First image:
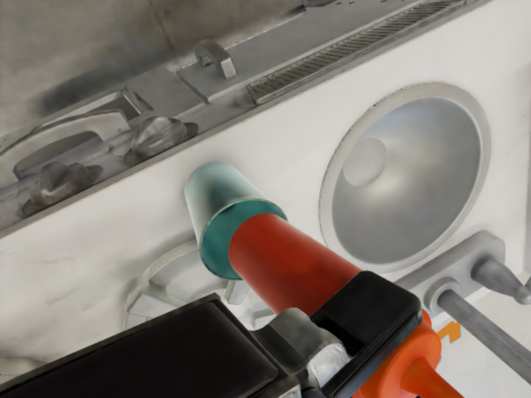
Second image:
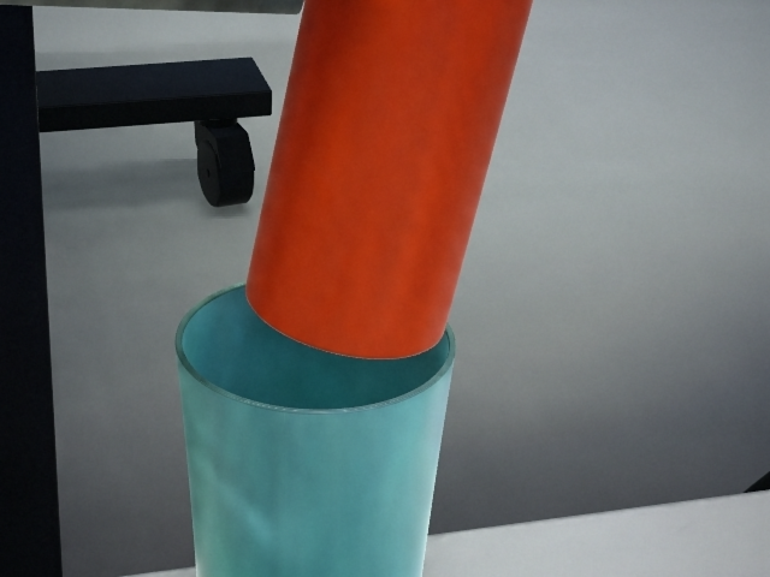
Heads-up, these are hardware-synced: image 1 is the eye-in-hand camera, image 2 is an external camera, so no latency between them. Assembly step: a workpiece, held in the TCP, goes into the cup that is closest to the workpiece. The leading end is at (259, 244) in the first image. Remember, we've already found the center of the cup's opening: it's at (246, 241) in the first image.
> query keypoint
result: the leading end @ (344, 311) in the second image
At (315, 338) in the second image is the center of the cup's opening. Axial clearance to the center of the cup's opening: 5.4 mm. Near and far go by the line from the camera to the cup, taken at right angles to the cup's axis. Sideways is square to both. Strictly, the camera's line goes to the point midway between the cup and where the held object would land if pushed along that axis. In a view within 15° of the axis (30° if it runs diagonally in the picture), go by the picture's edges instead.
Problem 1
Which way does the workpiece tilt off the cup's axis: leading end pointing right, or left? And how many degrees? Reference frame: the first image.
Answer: 11 deg left
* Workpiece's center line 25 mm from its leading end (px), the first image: (287, 268)
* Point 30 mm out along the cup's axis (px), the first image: (268, 276)
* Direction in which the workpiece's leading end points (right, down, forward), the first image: [-0.51, -0.31, 0.80]
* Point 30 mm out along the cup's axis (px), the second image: (320, 177)
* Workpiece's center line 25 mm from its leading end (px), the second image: (376, 176)
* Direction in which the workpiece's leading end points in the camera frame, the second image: [-0.22, 0.88, 0.42]
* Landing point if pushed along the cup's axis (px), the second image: (343, 339)
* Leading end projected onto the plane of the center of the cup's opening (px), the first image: (255, 239)
